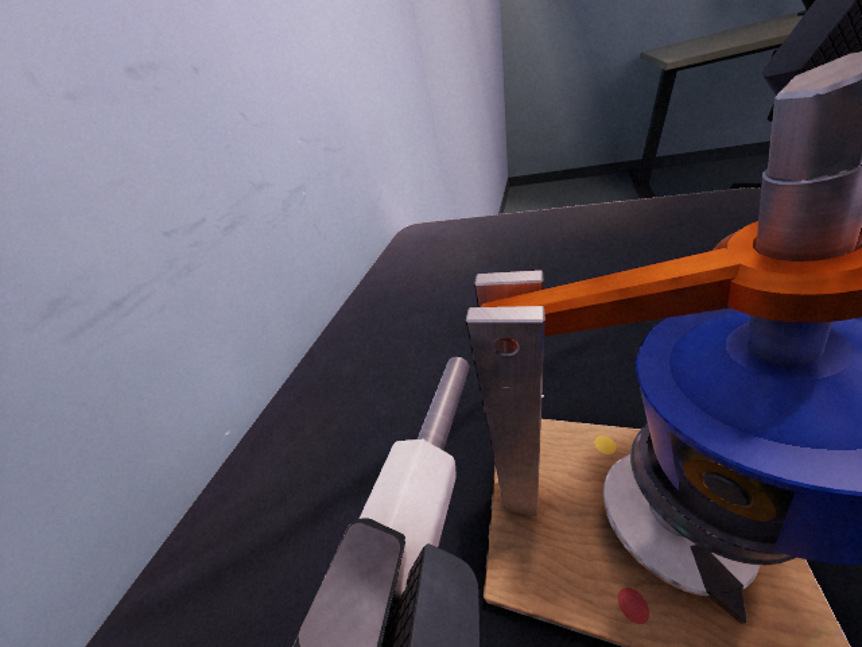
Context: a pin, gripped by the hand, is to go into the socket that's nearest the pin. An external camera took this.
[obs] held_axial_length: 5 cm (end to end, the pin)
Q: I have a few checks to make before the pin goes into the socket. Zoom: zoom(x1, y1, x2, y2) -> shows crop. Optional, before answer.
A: zoom(370, 310, 540, 480)
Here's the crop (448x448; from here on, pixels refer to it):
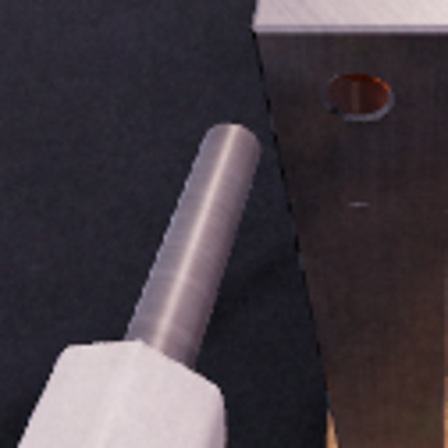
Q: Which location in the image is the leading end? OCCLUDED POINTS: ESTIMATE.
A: (235, 139)
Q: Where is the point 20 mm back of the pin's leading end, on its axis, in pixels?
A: (177, 299)
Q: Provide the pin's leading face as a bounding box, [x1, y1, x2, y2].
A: [207, 117, 263, 160]
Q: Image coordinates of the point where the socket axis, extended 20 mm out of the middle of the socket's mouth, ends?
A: (339, 266)
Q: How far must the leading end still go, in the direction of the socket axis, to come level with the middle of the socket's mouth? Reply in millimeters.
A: 6.7 mm
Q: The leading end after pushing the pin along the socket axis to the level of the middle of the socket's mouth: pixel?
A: (246, 92)
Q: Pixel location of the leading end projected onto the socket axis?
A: (351, 146)
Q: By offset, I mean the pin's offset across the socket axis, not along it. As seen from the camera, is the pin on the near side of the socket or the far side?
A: far
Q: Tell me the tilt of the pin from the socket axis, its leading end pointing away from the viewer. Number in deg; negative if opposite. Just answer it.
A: 7
